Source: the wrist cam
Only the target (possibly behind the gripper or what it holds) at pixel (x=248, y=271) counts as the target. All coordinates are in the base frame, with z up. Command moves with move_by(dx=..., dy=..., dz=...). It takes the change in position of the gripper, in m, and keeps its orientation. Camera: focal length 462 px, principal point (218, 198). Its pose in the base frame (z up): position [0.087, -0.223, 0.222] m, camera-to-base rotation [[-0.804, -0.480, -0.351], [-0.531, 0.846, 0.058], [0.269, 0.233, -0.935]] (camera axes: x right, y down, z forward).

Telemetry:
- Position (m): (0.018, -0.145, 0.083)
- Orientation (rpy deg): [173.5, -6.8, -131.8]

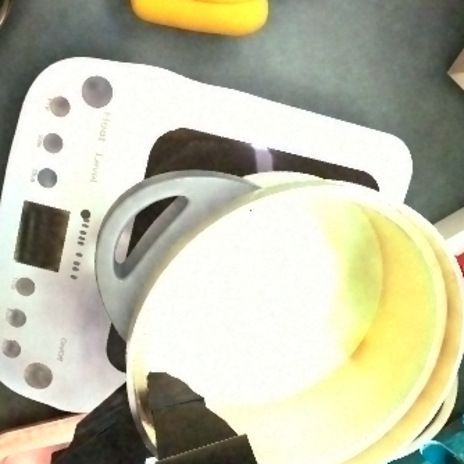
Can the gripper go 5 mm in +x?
move_by(dx=0.005, dy=0.000, dz=0.000)

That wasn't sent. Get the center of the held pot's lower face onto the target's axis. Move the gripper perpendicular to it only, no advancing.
move_by(dx=-0.001, dy=0.000, dz=0.000)
